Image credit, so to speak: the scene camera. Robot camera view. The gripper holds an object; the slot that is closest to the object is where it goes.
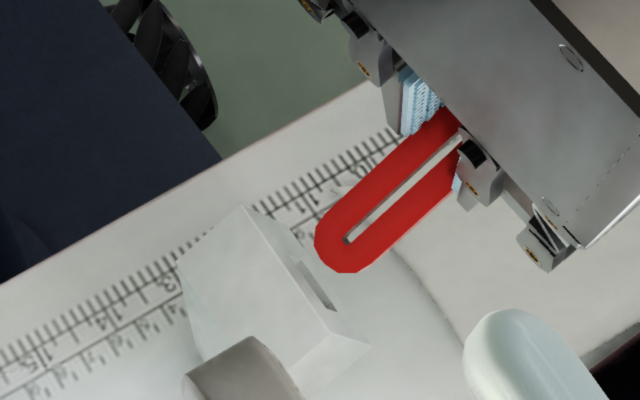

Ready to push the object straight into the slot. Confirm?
No. Turn the object 17° clockwise, as seen from its rear end. Shift the object 2.6 mm toward the bottom of the picture and 3.3 mm to the far side. Then guide it straight in.

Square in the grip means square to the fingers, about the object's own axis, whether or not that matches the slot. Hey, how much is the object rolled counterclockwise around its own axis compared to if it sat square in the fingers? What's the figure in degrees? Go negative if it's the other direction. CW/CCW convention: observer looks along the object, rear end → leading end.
0

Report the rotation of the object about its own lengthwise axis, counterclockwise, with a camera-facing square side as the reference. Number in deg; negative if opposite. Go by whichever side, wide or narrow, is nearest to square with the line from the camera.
-6
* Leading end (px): [325, 260]
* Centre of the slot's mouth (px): [313, 283]
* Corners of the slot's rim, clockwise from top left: [287, 254], [301, 260], [338, 312], [325, 308]
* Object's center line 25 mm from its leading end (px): [391, 201]
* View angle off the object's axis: 78°
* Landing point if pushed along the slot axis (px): [305, 278]
